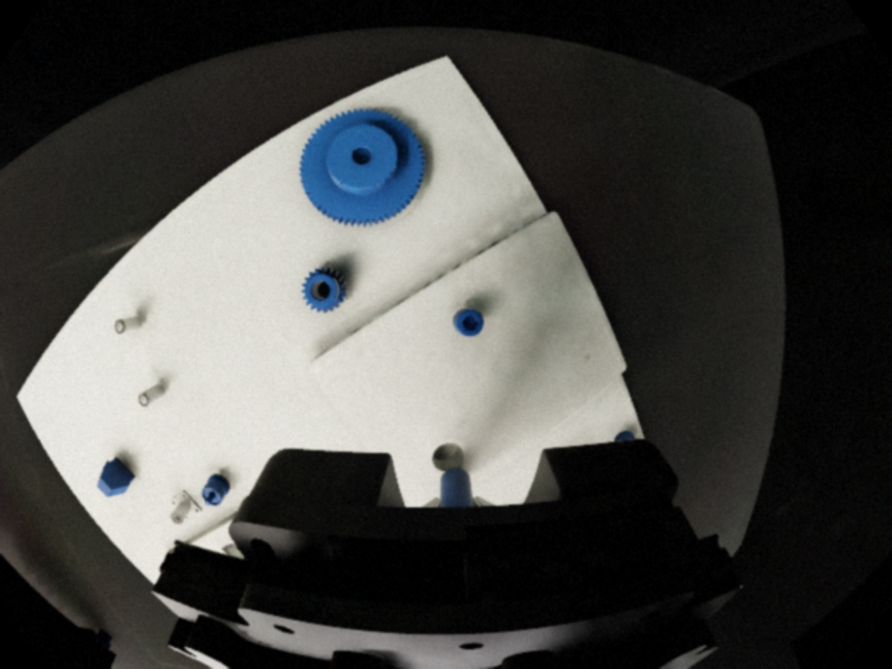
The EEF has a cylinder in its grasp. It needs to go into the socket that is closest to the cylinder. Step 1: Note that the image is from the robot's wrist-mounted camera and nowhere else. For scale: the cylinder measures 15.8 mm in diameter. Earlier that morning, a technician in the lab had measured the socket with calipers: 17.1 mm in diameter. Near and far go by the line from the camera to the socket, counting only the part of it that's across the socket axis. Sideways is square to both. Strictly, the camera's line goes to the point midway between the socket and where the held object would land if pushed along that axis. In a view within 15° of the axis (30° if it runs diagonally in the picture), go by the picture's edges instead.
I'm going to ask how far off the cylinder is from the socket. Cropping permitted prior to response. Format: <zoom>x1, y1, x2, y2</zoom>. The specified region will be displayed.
<zoom>380, 380, 520, 520</zoom>
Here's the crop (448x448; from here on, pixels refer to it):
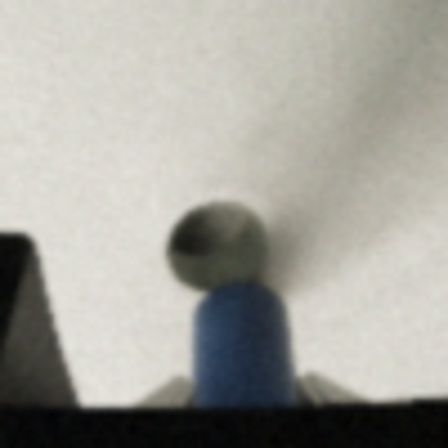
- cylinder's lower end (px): [241, 320]
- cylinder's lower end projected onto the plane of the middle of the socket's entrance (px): [229, 297]

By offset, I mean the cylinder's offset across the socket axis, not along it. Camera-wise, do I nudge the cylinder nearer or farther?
nearer

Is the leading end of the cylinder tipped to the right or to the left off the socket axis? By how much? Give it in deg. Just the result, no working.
right, 12 deg
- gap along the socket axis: 7.9 mm
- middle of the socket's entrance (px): [218, 247]
